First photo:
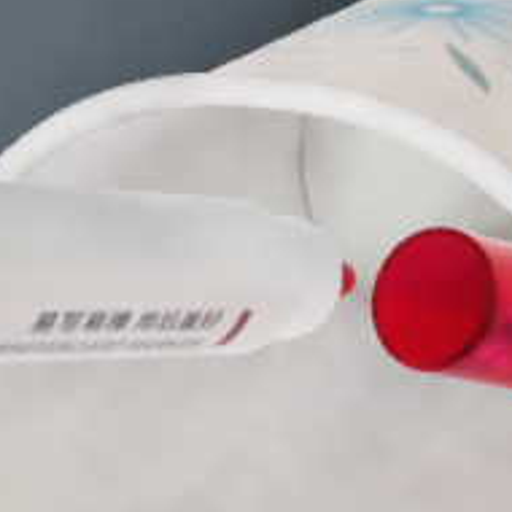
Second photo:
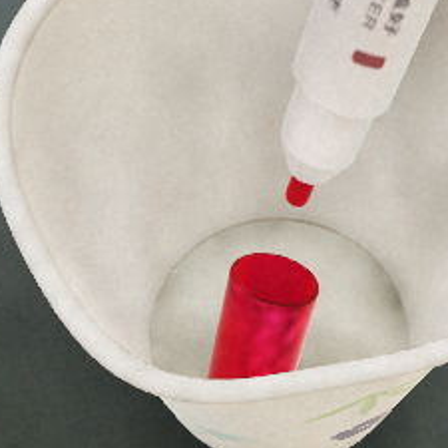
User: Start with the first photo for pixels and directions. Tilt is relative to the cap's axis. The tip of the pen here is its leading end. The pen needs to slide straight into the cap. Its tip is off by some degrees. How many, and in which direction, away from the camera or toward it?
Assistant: 14 degrees, away from the camera.

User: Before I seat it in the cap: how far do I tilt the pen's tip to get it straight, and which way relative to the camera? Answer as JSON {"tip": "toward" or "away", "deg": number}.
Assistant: {"tip": "toward", "deg": 14}

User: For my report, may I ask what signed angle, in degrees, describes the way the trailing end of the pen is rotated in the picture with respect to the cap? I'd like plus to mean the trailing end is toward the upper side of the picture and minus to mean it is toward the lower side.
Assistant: -5°

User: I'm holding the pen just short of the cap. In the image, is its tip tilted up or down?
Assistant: Up
